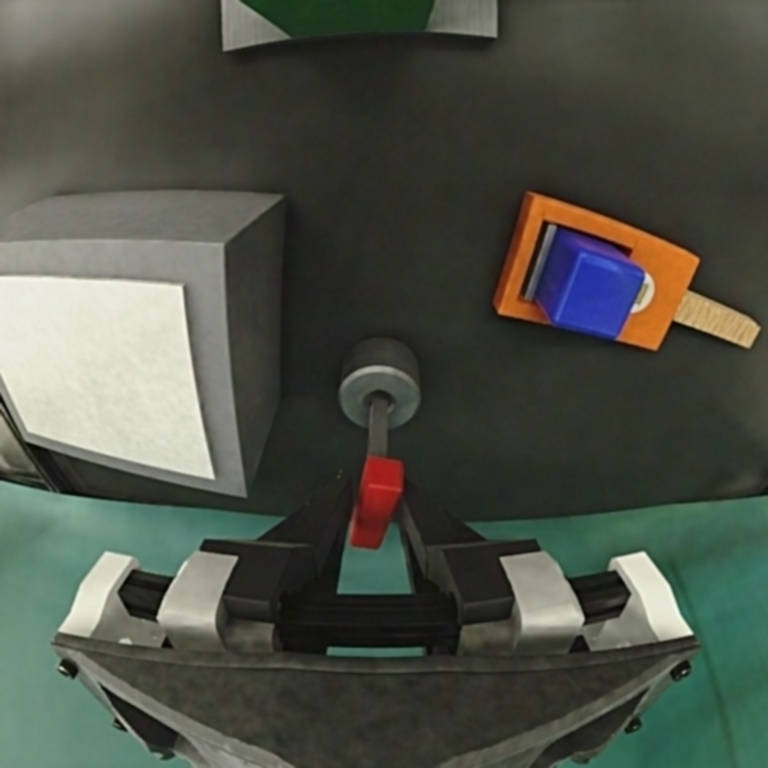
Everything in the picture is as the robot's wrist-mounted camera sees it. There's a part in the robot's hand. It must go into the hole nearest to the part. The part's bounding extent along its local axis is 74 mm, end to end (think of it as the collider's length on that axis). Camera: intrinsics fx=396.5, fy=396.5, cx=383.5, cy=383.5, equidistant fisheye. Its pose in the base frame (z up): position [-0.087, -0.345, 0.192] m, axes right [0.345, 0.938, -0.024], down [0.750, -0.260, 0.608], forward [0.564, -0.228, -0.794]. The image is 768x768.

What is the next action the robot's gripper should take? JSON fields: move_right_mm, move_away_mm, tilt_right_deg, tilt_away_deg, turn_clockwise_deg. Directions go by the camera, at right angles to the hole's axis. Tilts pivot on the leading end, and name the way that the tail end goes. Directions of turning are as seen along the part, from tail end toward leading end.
{"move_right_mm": -0.2, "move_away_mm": -0.2, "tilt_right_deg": 0, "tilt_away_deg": 1, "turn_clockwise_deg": 0}
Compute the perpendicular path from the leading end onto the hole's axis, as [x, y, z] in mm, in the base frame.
[-0.2, -0.1, 0.0]
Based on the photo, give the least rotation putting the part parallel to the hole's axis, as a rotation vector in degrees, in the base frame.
[0, 1, 0]
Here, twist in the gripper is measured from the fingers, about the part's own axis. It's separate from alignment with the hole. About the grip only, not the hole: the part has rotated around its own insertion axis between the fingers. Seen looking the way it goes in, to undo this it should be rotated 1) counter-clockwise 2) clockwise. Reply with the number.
1
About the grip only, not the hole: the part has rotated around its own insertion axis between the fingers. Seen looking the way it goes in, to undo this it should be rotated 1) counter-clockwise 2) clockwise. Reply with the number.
1
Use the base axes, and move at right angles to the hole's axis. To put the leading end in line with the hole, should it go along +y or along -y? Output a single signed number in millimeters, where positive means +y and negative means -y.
-0.1
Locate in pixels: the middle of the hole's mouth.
(379, 402)
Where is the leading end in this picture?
(379, 403)
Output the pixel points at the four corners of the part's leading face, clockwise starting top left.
(373, 396), (388, 399), (385, 410), (370, 408)
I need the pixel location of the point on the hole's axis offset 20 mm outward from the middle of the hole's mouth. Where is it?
(377, 428)
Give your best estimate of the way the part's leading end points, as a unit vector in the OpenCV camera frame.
[0.02, -0.60, 0.80]
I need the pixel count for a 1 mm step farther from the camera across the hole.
1.4
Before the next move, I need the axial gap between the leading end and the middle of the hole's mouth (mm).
1.0 mm
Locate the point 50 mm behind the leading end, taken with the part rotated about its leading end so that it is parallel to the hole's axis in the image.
(375, 478)
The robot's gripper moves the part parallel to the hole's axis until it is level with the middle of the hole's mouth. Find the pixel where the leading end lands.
(379, 402)
